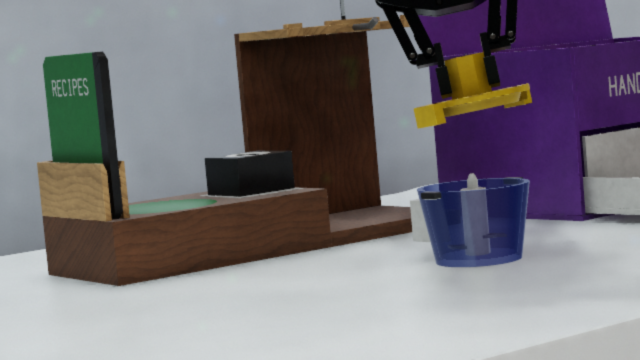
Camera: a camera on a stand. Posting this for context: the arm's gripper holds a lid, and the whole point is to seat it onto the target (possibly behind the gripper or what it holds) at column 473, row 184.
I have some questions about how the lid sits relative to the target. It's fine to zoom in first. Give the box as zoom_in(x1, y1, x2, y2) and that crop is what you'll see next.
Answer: zoom_in(380, 10, 620, 250)
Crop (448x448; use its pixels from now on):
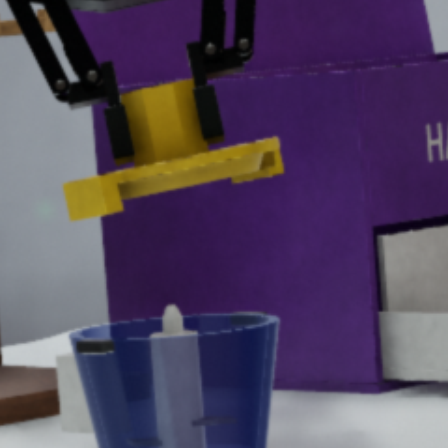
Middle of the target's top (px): (174, 326)
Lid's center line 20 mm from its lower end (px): (167, 135)
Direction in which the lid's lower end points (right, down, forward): [0.21, 0.98, 0.04]
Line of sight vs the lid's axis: 88.8°
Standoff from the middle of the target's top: 41.1 mm
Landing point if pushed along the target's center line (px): (189, 323)
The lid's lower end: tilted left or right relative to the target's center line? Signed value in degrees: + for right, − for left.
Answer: 7.3
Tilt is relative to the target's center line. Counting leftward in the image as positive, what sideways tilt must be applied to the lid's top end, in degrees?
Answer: -7.3°
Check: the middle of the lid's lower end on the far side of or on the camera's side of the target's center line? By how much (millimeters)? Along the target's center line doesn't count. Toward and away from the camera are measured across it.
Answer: Hard to tell from this view: somewhere between 11.0 mm to the camera's side and 14.0 mm to the far side. I'd look again from closer, or from another side.
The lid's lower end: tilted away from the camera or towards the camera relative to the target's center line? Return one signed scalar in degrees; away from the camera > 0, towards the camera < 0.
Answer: -2.0
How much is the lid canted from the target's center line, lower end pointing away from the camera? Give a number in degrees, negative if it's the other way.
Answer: -2.0
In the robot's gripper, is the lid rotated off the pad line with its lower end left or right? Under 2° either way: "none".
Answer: none
